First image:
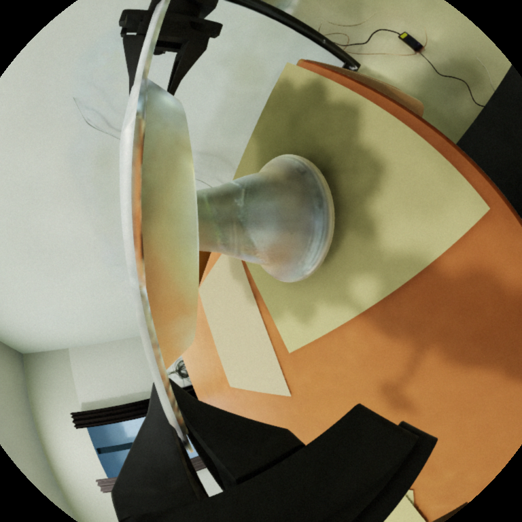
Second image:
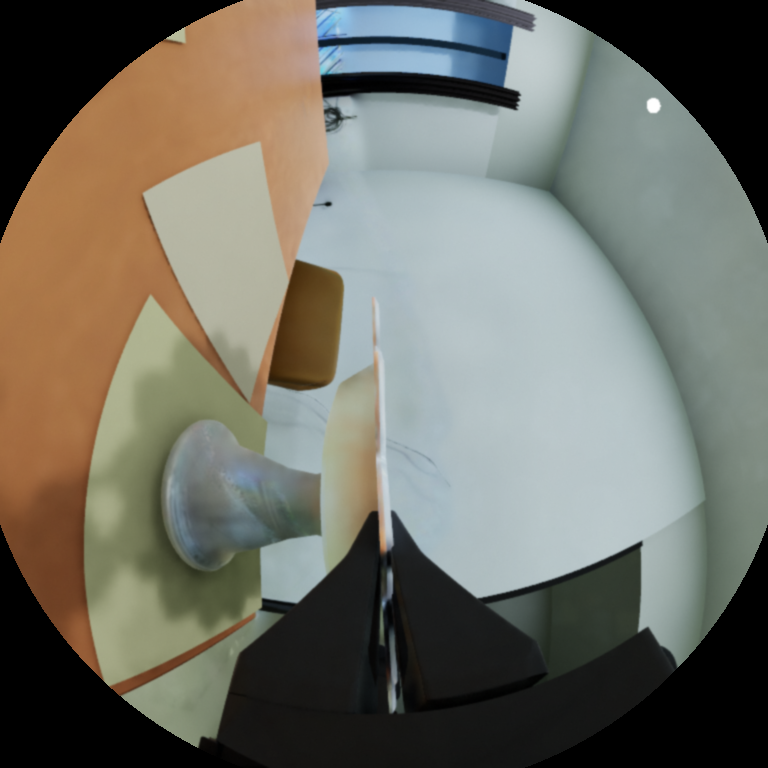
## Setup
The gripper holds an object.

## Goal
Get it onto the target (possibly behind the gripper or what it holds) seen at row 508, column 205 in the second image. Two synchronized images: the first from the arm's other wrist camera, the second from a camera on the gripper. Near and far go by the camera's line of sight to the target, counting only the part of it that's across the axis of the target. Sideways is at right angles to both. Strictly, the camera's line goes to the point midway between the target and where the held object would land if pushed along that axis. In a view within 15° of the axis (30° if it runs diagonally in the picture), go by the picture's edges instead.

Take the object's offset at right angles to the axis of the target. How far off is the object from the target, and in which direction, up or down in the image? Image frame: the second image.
13.1 mm up
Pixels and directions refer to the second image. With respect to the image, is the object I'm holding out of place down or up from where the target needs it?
up
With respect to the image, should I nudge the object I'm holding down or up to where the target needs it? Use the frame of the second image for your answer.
down
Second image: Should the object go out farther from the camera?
Yes
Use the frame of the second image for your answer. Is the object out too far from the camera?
No
